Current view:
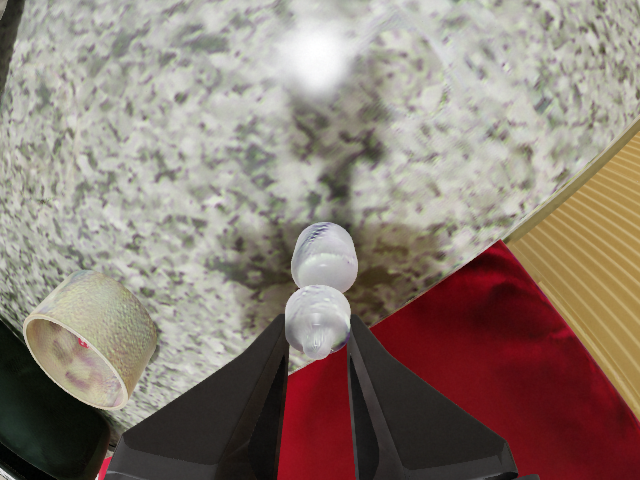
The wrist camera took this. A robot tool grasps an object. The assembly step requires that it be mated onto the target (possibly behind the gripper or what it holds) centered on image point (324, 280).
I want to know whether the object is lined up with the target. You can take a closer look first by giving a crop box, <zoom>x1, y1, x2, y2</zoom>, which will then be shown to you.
<zoom>240, 190, 420, 370</zoom>
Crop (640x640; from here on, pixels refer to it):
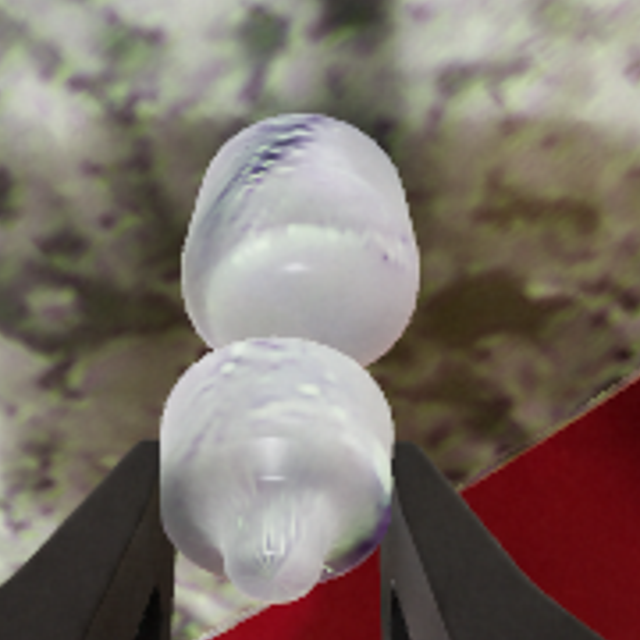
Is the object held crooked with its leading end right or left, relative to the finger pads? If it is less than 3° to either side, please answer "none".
none
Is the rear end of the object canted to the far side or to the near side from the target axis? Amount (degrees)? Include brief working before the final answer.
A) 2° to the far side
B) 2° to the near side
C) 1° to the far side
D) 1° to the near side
Leading end at [277, 423]
20 mm back along its center line: [273, 570]
If it were straight, that would be at [271, 565]
The difference has a component of 5.7 px to the far side
At about 7.93 px/mm, that's 5.7 / 7.93 = 0.7 mm
Its rear end leans asin(0.7 / 20) = 2° that way, so its leading end points to the near side
Final answer: A
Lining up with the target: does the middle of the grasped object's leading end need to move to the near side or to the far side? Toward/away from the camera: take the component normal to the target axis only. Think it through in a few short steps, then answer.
Leading end at [277, 423], target at [299, 320]
Gap along the axis ≈ 21.9 mm
Pushed straight on, it lands at [282, 306]
Its miss has a component of 14.0 px to the near side
Scale that way ≈ 7.19 px/mm
Offset = 14.0 / 7.19 = 1.9 mm
Final answer: far side
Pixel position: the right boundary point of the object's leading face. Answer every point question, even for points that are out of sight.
[391, 426]
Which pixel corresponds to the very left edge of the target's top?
[225, 318]
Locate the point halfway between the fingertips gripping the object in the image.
[278, 486]
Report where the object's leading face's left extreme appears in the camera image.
[163, 419]
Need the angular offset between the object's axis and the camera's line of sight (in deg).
41°
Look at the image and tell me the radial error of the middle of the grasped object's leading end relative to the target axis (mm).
2.8 mm
